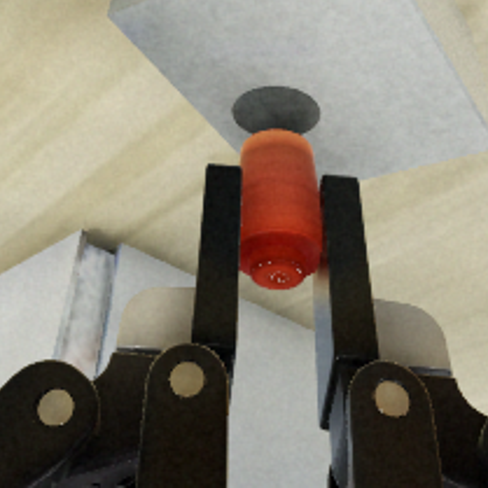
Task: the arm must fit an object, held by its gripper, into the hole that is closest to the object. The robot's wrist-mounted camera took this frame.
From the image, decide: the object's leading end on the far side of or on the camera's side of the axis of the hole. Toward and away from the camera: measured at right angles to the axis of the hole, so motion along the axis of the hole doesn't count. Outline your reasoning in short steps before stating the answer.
Leading end at (276, 151), hole at (276, 113)
Gap along the axis ≈ 5.6 mm
Pushed straight in, it lands at (276, 129)
Its miss has a component of 15.9 px away from the camera
Scale that way ≈ 2.7 px/mm
Offset = 15.9 / 2.7 = 5.9 mm
So: far side
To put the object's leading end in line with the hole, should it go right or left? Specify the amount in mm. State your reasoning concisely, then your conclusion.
Leading end at (276, 151), hole at (276, 113)
Gap along the axis ≈ 5.6 mm
Pushed straight in, it lands at (276, 129)
Its miss has a component of 1.0 px right
Scale that way ≈ 4.57 px/mm
Offset = 1.0 / 4.57 = 0.2 mm
So: left, 0.2 mm
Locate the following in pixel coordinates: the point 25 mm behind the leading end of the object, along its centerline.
(277, 262)
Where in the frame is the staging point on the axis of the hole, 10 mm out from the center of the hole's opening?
(275, 154)
